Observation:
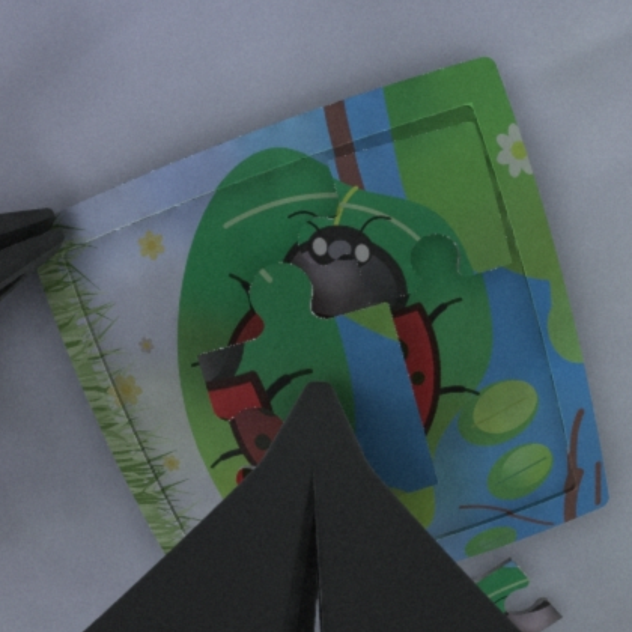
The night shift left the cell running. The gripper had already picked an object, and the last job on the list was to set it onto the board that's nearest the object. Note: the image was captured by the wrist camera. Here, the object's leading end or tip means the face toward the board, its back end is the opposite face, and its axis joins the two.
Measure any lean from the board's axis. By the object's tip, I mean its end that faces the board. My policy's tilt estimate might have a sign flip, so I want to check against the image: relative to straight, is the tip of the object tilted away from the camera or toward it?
The tip is tilted away from the camera.
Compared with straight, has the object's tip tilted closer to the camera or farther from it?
Farther from the camera.
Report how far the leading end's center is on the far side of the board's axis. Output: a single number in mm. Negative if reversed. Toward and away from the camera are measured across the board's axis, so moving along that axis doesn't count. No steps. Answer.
-6.1
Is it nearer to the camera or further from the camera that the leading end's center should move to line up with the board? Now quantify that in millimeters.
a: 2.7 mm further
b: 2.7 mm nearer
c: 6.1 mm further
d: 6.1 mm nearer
c
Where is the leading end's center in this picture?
(318, 421)
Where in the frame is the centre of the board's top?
(328, 383)
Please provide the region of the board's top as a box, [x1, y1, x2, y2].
[63, 102, 575, 589]
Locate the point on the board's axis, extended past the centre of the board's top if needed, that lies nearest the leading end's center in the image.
(320, 447)
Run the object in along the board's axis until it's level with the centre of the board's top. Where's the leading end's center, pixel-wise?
(326, 363)
